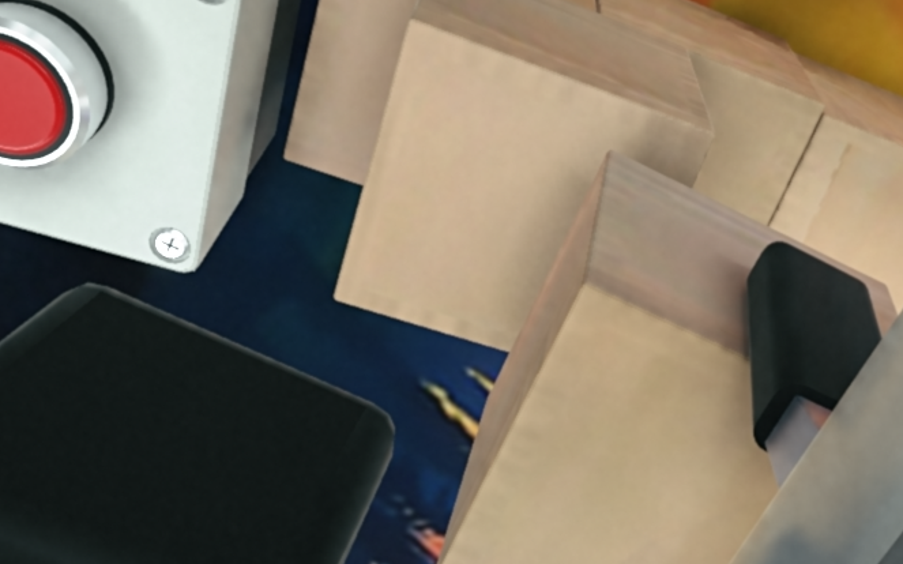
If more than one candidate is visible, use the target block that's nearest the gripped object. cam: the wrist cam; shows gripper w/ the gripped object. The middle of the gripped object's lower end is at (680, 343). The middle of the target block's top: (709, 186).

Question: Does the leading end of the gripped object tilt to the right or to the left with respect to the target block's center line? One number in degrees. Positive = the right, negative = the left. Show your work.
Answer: Leading end at (680, 343)
50 mm back along its center line: (680, 490)
If it were straight, that would be at (708, 502)
The difference has a component of 24.5 px to the left
At about 6.35 px/mm, that's 24.5 / 6.35 = 3.9 mm
Its tail end leans asin(3.9 / 50) = 4° that way, so its leading end points to the right
=> 4

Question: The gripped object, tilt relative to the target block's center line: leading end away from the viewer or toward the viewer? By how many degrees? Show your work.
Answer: Leading end at (680, 343)
50 mm back along its center line: (680, 490)
If it were straight, that would be at (708, 502)
The difference has a component of 16.4 px toward the viewer
At about 5.01 px/mm, that's 16.4 / 5.01 = 3.3 mm
Its tail end leans asin(3.3 / 50) = 4° that way, so its leading end points away from the viewer
=> 4 degrees away

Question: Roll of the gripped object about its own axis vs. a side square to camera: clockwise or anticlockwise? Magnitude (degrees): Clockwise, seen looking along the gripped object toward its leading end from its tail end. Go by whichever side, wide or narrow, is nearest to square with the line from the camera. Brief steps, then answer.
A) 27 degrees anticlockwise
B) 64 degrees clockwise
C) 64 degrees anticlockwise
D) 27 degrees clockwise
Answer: Across its leading end, its midline runs from (543, 281) to (809, 402)
Square to the camera, that would run from (531, 343) to (830, 344)
So it's rolled about 27° clockwise
=> D

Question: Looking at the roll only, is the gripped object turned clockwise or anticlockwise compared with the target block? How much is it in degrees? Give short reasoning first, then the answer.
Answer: Across its leading end, its midline runs from (543, 281) to (809, 402)
Matched to the target block, that would run from (539, 291) to (815, 393)
So it's rolled about 5° clockwise
=> 5 degrees clockwise

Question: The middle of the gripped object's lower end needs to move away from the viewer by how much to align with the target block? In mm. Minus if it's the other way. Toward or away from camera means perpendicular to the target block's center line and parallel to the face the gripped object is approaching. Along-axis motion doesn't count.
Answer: -0.2
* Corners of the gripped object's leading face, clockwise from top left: (609, 146), (888, 284), (740, 507), (486, 399)
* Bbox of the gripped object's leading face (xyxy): [486, 146, 888, 507]
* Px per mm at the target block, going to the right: 4.0
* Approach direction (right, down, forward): [-0.08, -0.55, 0.83]
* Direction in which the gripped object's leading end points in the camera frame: [0.01, -0.51, 0.86]
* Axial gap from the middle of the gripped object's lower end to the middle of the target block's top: 71.7 mm
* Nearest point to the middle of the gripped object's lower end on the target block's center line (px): (750, 326)
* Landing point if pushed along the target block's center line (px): (655, 200)
